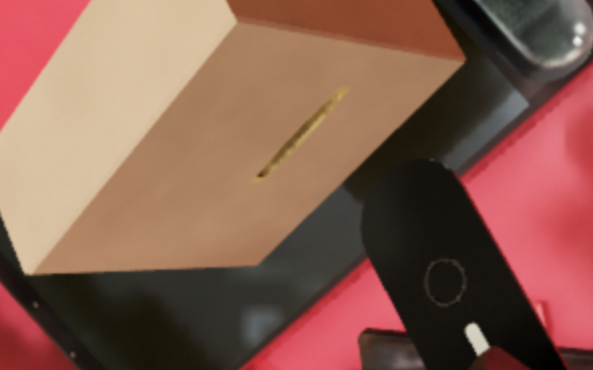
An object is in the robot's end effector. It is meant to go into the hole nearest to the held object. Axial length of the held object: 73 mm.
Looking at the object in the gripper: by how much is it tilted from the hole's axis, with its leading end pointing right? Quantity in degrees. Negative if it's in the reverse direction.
0.0
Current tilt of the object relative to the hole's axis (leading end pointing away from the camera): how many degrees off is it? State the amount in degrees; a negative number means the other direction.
-1.1
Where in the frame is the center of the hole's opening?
(299, 136)
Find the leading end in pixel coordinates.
(388, 173)
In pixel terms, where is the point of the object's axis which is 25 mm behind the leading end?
(473, 329)
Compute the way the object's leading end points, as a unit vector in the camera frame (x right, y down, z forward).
[-0.43, -0.85, 0.32]
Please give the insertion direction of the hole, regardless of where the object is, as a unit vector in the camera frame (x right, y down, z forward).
[-0.42, -0.84, 0.34]
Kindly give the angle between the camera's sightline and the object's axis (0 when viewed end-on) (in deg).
67.5°
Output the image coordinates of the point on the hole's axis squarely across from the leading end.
(332, 201)
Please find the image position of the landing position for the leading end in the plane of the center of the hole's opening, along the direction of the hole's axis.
(353, 109)
